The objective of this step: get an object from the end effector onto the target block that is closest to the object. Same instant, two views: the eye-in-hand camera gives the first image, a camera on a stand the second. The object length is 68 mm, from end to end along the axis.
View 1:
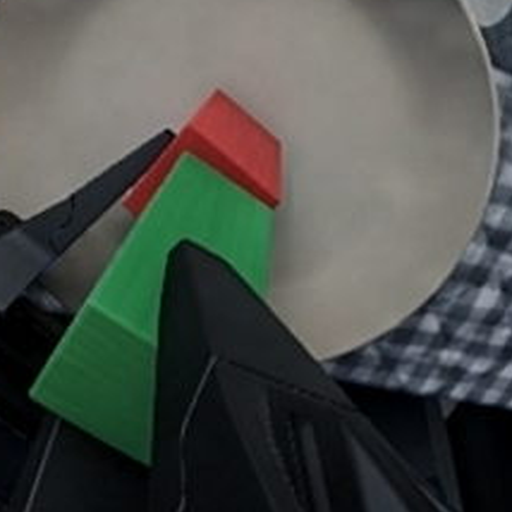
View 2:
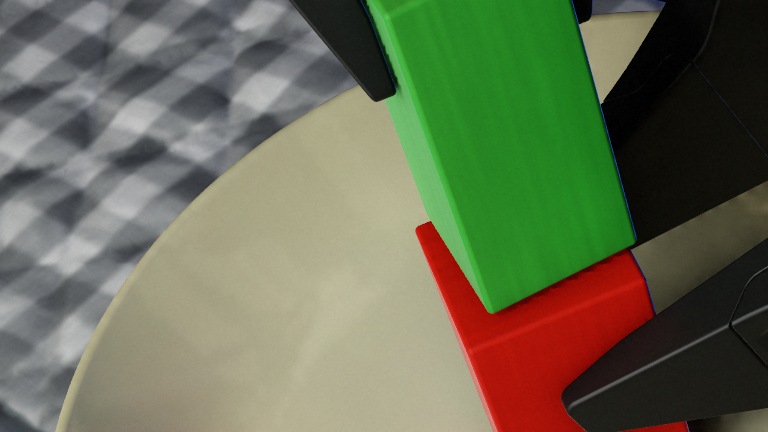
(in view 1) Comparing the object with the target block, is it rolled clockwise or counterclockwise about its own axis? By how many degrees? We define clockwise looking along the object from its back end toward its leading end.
Counterclockwise, 6 degrees
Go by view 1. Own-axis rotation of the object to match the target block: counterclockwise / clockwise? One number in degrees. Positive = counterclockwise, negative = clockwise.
-6
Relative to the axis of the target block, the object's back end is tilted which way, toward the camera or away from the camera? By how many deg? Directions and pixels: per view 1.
0 degrees
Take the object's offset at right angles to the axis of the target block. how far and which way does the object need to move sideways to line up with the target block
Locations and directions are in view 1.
2.4 mm left
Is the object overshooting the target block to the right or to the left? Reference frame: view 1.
right
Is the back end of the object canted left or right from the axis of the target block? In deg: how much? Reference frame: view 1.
0 degrees
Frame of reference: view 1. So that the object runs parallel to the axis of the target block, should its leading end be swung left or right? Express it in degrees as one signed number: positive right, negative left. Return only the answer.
0
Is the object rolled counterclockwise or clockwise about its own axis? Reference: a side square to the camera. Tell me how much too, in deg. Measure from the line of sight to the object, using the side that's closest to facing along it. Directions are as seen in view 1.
Clockwise, 15 degrees
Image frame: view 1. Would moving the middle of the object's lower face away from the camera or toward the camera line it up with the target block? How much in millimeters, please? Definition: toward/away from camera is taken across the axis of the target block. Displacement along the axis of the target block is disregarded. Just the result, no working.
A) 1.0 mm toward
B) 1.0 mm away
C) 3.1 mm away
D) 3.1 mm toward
D
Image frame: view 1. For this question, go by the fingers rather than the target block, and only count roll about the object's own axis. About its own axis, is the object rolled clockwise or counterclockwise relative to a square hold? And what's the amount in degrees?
Counterclockwise, 7 degrees
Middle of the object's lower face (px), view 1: (201, 217)
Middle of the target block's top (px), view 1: (198, 203)
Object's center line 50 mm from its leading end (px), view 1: (157, 333)
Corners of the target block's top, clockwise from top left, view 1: (188, 122), (282, 202), (206, 274), (119, 205)
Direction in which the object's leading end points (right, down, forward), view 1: [0.24, -0.52, 0.82]
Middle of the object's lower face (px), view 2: (530, 229)
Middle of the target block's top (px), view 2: (526, 250)
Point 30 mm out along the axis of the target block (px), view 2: (487, 127)
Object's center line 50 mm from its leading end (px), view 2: (461, 13)
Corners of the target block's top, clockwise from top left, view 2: (411, 224), (582, 155), (648, 278), (466, 351)
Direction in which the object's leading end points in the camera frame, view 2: [0.26, 0.67, 0.70]
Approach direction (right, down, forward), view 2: [0.25, 0.67, 0.70]
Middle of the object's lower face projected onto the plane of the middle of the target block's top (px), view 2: (531, 233)
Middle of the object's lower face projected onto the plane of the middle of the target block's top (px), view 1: (202, 215)
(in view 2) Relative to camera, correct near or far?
Near
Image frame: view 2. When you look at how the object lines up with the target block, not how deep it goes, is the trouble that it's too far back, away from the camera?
Yes
